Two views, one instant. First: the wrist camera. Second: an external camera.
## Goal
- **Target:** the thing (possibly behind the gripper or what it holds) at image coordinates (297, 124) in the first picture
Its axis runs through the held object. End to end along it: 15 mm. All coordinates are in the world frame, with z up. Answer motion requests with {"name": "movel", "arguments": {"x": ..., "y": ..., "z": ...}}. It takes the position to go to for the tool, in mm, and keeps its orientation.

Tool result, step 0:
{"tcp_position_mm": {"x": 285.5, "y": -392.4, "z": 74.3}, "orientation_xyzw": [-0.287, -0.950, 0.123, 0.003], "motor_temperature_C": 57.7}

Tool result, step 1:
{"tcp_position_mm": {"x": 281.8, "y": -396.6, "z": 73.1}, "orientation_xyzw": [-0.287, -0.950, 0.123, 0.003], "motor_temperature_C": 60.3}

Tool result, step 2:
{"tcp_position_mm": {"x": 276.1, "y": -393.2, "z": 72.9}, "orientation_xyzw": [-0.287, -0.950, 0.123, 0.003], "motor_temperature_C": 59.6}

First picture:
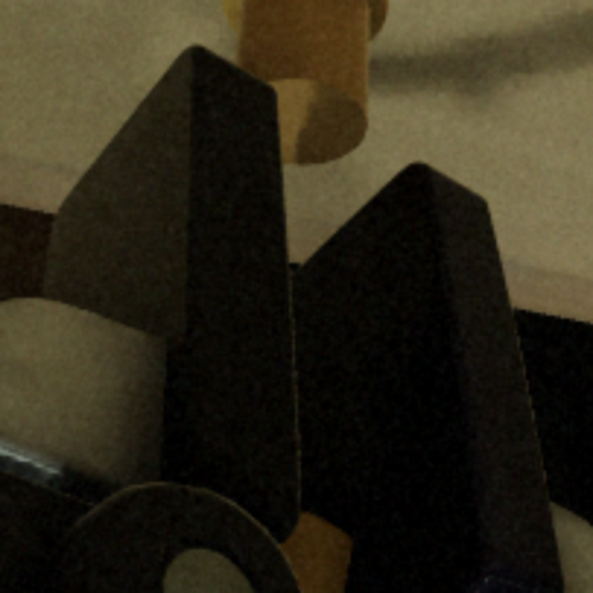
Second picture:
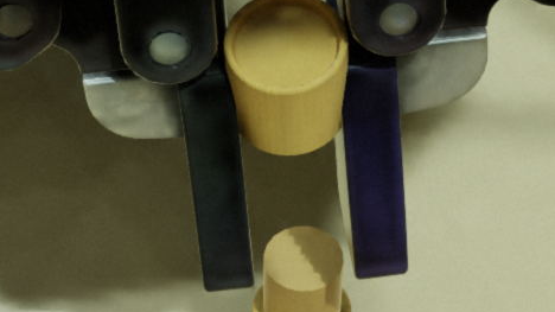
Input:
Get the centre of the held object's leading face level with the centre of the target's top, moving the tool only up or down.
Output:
{"name": "movel", "arguments": {"x": 276.1, "y": -393.2, "z": 38.5}}
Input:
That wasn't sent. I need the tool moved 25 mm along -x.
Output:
{"name": "movel", "arguments": {"x": 251.1, "y": -393.2, "z": 72.9}}
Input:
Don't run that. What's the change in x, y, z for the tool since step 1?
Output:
{"x": -5.7, "y": 3.4, "z": -0.2}
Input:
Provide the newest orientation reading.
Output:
[-0.287, -0.950, 0.123, 0.003]
